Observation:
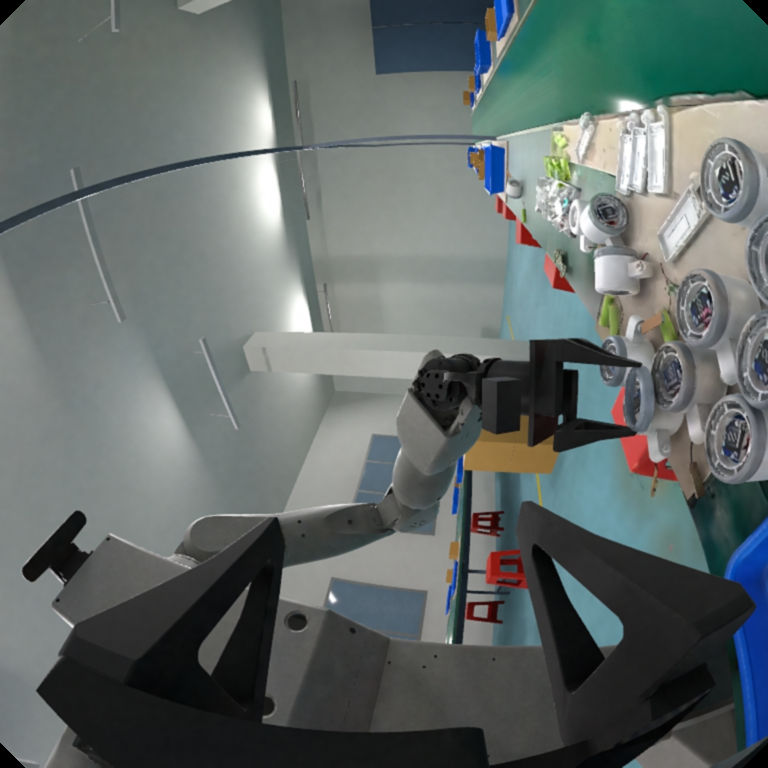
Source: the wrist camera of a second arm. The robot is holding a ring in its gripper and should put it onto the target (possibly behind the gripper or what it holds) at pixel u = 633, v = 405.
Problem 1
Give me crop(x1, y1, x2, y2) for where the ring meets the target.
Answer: crop(600, 320, 720, 440)
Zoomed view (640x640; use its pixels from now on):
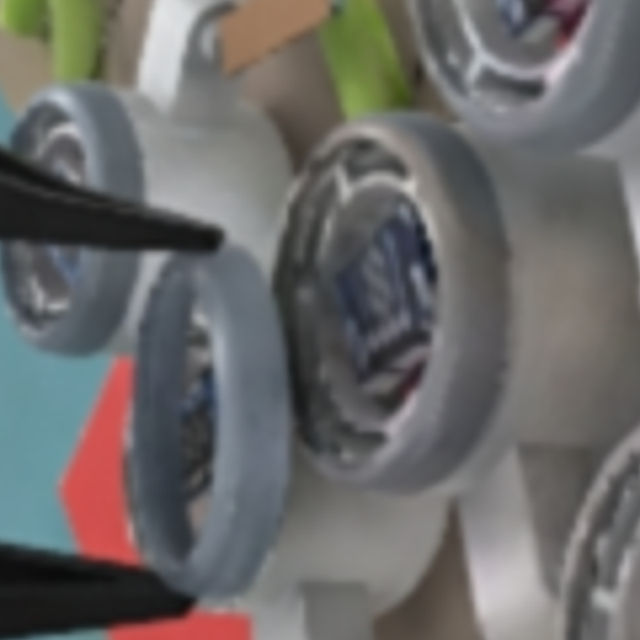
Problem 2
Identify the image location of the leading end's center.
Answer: (231, 420)
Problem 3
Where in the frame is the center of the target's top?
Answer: (180, 455)
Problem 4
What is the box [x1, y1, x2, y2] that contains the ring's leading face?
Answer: [179, 242, 291, 599]
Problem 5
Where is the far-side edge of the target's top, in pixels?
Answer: (121, 451)
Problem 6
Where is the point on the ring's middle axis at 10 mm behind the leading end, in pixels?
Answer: (179, 420)
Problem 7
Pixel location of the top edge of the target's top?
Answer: (187, 314)
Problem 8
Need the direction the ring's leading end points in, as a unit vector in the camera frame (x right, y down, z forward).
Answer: [0.93, 0.00, -0.36]
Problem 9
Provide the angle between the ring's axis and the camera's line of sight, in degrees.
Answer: 70.1°
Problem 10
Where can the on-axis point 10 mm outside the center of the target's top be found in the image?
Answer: (136, 453)
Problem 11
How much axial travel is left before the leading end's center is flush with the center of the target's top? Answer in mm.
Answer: 8.1 mm
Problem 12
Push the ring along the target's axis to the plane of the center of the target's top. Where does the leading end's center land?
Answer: (268, 422)
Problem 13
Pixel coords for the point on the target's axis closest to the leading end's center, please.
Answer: (145, 453)
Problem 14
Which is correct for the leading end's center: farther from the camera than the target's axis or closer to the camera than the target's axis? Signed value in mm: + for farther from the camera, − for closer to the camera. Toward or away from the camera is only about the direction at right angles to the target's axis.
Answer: -32.6
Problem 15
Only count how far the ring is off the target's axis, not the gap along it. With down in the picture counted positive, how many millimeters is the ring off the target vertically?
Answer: -6.6 mm
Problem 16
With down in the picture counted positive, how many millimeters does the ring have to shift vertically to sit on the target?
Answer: 6.6 mm
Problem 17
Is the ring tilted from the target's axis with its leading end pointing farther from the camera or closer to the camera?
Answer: Closer
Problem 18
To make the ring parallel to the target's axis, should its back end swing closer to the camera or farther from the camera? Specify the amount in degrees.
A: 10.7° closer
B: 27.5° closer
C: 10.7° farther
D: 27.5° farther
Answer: A
